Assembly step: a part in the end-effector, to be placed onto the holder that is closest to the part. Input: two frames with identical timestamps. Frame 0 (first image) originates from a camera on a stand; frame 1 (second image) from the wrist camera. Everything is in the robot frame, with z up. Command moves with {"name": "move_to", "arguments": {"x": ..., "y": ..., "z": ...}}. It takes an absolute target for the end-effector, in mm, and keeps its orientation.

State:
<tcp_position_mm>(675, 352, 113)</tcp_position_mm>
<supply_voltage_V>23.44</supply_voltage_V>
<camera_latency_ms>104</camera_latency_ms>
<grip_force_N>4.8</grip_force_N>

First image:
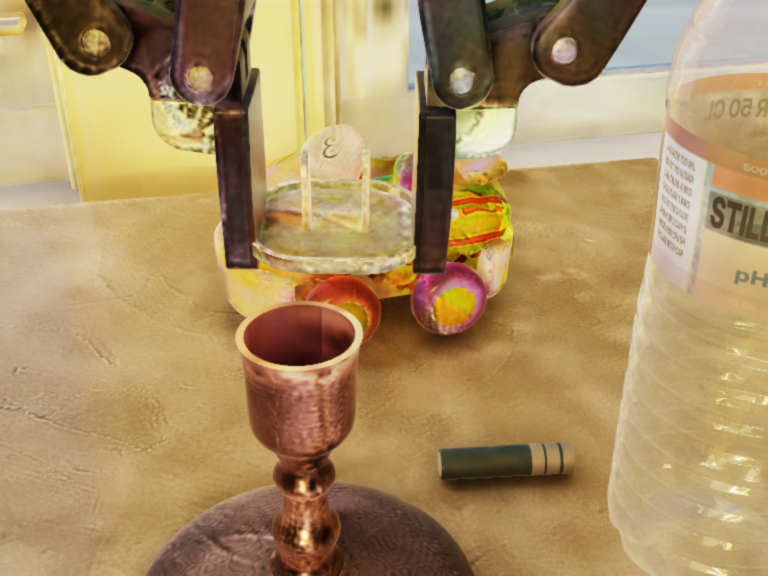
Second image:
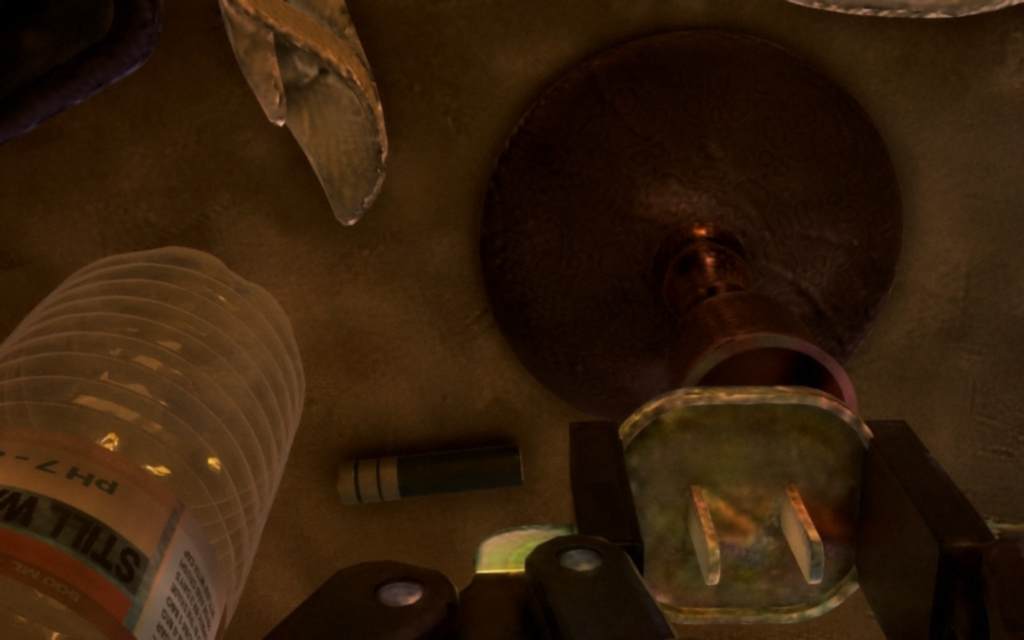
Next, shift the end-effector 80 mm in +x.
{"name": "move_to", "arguments": {"x": 755, "y": 352, "z": 113}}
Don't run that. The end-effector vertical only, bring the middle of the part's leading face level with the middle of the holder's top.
{"name": "move_to", "arguments": {"x": 675, "y": 352, "z": 85}}
